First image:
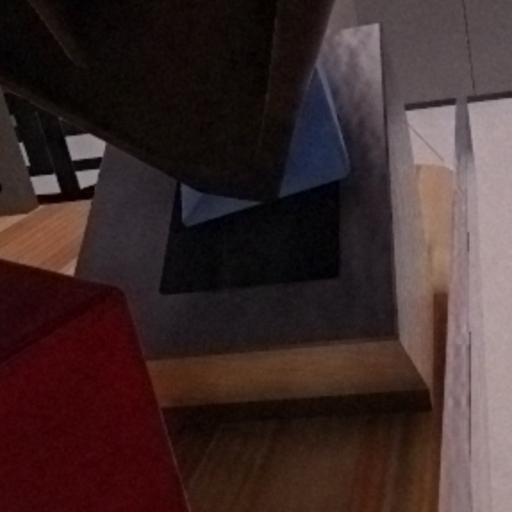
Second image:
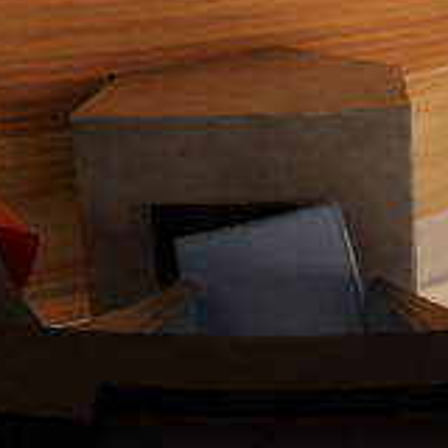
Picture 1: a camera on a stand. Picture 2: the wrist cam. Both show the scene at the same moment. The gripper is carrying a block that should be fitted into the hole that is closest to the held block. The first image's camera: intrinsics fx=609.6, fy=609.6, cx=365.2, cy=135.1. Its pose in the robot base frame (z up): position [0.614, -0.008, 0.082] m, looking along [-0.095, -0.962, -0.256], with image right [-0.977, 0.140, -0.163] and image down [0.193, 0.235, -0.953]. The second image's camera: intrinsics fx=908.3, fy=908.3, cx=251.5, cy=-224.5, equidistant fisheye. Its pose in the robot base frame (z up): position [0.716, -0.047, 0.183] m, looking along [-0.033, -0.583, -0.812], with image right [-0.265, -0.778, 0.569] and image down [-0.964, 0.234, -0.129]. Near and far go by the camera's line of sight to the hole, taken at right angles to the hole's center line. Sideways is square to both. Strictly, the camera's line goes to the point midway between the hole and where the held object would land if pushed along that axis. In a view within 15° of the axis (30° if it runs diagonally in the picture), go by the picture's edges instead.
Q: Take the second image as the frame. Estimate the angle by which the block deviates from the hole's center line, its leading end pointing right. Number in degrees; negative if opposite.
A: -3
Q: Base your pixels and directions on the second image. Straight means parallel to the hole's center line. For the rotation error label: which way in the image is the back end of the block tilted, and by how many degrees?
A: Right, 3°
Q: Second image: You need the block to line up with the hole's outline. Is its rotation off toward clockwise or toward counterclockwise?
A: It's off toward counterclockwise.
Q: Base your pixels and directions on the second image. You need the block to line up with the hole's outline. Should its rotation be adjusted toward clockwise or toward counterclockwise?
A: It should be adjusted toward clockwise.
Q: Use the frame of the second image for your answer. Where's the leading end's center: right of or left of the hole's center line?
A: right
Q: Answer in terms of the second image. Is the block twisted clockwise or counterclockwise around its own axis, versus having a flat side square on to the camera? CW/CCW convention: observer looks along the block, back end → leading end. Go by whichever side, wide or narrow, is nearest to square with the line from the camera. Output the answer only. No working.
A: counterclockwise
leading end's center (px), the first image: (258, 133)
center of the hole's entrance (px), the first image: (254, 199)
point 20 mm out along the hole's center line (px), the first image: (204, 135)
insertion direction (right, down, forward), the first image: [0.20, 0.54, 0.82]
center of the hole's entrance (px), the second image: (216, 276)
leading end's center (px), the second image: (276, 287)
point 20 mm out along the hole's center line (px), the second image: (198, 324)
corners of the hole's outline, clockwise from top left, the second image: (127, 203), (295, 201), (303, 344), (142, 342)
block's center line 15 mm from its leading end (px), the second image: (274, 325)
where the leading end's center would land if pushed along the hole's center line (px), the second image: (278, 280)
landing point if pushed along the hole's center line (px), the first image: (264, 142)
